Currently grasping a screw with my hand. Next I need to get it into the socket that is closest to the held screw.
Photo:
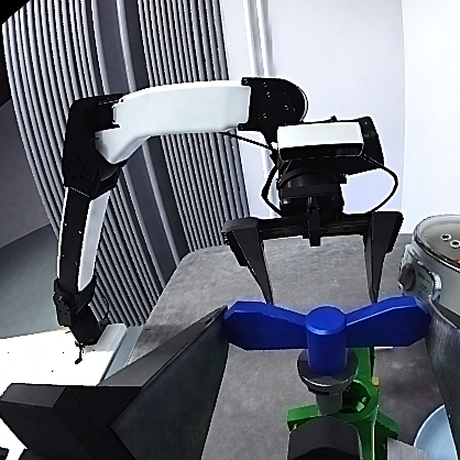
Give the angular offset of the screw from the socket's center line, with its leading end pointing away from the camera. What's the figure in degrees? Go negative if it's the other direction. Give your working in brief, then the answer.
Leading end at (329, 405)
50 mm back along its center line: (326, 323)
If it were straight, that would be at (325, 321)
The difference has a component of 1.6 px closer to the camera
At about 1.83 px/mm, that's 1.6 / 1.83 = 0.9 mm
Its rear end leans asin(0.9 / 50) = 1° that way, so its leading end points farther from the camera
=> 1
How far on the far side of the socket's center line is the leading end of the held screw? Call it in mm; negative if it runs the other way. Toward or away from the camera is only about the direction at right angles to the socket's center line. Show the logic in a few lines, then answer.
Leading end at (329, 405), socket at (348, 395)
Gap along the axis ≈ 0.7 mm
Pushed straight in, it lands at (329, 406)
Its miss has a component of 10.7 px closer to the camera
Scale that way ≈ 1.71 px/mm
Offset = 10.7 / 1.71 = 6.3 mm
=> -6.3
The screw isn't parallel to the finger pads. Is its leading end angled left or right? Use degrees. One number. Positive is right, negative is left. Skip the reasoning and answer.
1
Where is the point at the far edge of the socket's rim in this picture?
(347, 379)
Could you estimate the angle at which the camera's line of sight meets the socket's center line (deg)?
37°
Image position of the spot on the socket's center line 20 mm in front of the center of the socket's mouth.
(349, 367)
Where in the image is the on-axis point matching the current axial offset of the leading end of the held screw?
(348, 394)
